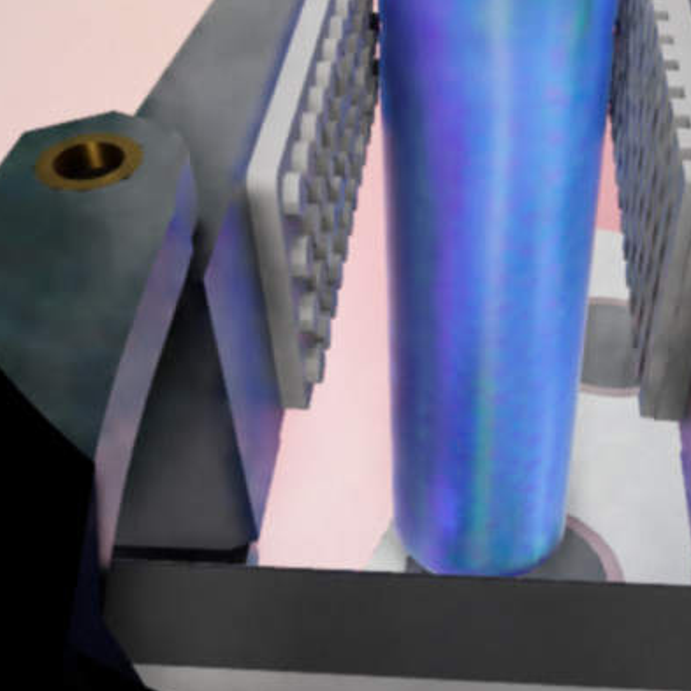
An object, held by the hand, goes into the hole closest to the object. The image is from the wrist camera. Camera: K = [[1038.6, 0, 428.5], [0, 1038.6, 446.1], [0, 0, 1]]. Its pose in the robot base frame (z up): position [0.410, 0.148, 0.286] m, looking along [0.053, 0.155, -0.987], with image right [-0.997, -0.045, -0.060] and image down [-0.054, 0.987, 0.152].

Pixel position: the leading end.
x=478, y=531
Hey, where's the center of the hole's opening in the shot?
x=513, y=577
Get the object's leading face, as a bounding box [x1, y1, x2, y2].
[396, 479, 560, 590]
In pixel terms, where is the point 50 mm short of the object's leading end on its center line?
x=489, y=211
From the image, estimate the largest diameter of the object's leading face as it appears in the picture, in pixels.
164 px
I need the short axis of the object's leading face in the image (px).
110 px
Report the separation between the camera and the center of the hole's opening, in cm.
14.9 cm
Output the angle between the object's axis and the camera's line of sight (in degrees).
48 degrees
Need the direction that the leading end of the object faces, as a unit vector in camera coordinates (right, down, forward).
[0.00, 0.79, 0.61]
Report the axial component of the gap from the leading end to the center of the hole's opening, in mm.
2 mm
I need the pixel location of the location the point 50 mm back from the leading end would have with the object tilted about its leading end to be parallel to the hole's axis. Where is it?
x=494, y=225
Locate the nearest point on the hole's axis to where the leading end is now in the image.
x=514, y=566
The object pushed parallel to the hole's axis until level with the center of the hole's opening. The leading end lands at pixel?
x=477, y=541
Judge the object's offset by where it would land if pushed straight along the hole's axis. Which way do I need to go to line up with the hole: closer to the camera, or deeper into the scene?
Closer to the camera.
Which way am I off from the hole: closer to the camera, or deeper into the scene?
Deeper into the scene.
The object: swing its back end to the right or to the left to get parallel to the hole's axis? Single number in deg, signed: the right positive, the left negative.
1
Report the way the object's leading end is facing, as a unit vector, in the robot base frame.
[-0.01, 0.88, -0.48]
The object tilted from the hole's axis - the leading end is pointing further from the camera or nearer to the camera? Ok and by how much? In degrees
nearer, 4 degrees
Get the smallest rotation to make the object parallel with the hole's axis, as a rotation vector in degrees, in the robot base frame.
[-4, 0, -1]
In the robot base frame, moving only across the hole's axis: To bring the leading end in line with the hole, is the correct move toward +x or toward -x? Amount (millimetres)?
-x, 5 mm
